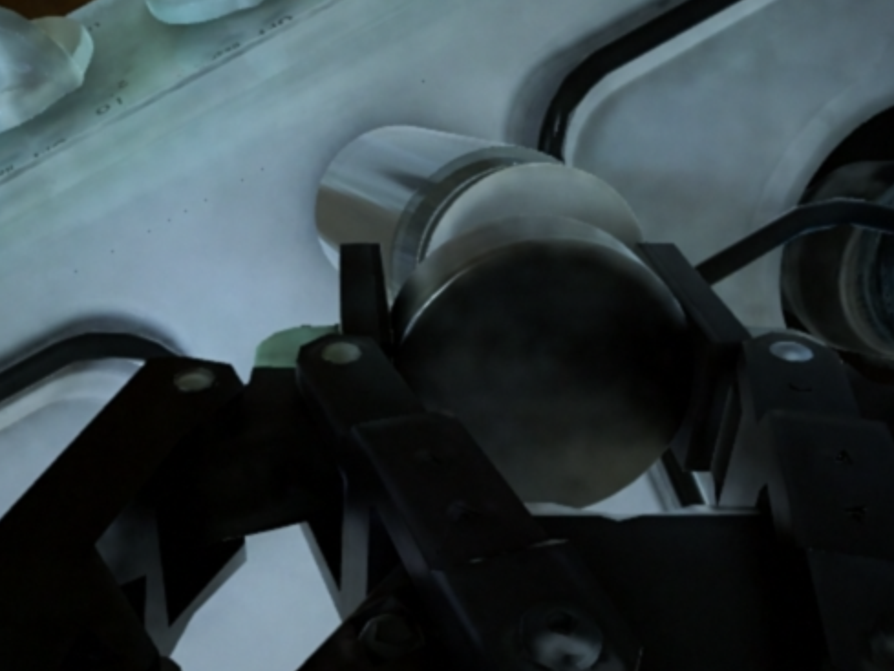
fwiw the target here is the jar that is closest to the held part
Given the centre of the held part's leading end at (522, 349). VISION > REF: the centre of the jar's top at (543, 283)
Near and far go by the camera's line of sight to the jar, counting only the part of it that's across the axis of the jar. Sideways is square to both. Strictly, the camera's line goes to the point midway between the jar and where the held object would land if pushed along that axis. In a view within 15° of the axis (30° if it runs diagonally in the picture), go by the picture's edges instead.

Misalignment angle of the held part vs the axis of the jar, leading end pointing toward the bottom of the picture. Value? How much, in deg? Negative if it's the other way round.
-11
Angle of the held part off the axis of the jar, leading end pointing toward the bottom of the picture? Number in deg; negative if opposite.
-11
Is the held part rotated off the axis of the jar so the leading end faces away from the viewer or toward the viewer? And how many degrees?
Away, 5 deg
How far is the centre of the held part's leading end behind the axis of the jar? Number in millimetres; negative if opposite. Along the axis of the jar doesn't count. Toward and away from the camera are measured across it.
-4.1
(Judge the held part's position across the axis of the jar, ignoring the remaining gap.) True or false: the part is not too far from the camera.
True
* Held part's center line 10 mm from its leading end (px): (536, 376)
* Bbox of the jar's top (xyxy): [431, 166, 650, 394]
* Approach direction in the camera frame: [-0.19, -0.24, 0.95]
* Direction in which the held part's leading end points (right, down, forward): [-0.01, -0.36, 0.93]
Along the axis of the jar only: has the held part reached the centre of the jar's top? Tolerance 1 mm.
No
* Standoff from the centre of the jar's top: 13.9 mm
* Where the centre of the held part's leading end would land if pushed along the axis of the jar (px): (490, 327)
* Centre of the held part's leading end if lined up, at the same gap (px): (580, 302)
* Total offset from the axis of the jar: 11.5 mm
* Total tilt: 12 deg
